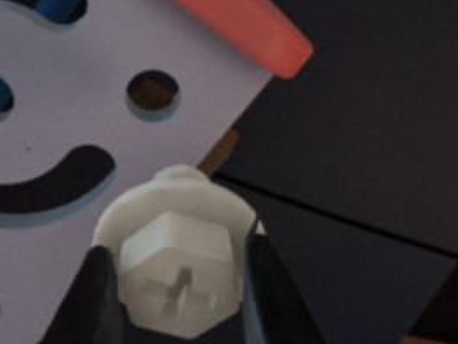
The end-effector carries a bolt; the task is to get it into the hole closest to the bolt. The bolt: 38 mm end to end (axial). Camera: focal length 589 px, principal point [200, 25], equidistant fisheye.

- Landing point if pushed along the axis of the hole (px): [173, 128]
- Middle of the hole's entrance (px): [152, 96]
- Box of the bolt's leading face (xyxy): [150, 162, 207, 211]
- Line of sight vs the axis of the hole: 20 degrees
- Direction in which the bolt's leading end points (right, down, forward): [-0.02, -0.25, 0.97]
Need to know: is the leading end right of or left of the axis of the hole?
Right
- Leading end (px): [179, 187]
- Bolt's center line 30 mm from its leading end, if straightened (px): [187, 264]
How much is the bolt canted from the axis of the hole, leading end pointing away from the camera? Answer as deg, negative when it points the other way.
-1
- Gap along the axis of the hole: 35.0 mm
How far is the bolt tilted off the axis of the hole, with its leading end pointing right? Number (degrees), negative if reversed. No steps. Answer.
3
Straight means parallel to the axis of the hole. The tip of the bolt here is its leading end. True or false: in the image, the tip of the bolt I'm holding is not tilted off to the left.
True
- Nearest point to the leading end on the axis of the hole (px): [153, 150]
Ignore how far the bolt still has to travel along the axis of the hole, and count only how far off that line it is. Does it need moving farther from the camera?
No.
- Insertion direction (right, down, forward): [-0.08, -0.22, 0.97]
